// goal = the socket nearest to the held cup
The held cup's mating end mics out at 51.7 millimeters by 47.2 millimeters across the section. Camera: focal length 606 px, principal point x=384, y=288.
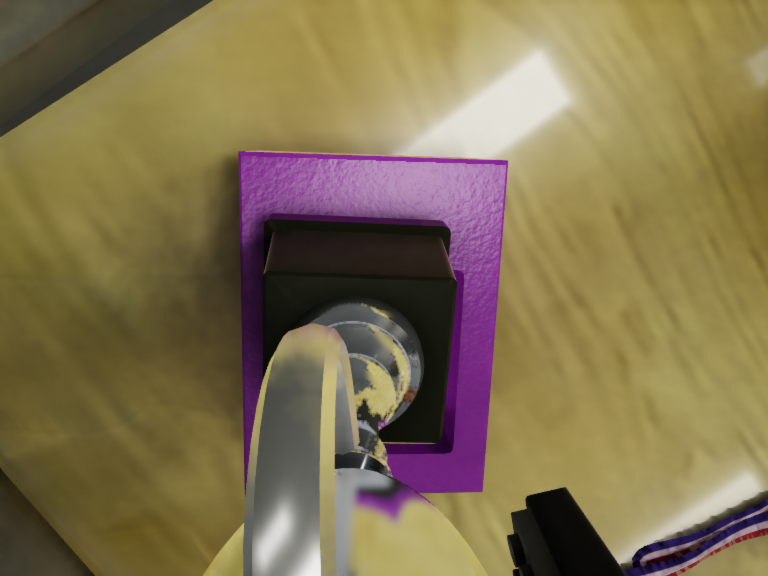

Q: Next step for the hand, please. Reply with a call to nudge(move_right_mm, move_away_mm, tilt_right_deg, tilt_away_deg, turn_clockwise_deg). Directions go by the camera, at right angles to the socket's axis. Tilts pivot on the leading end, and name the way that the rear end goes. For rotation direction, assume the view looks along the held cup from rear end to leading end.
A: nudge(1.7, 19.0, 2, -5, -1)
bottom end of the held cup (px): x=353, y=309
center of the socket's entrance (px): x=369, y=364
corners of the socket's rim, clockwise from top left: x=277, y=267, x=464, y=270, x=452, y=453, x=278, y=455
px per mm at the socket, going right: 3.4
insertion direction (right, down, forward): [-0.09, -0.22, 0.97]
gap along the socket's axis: 5 mm
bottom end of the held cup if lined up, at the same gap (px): x=371, y=371
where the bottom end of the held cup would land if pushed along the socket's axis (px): x=353, y=304
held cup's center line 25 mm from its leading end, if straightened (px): x=358, y=336
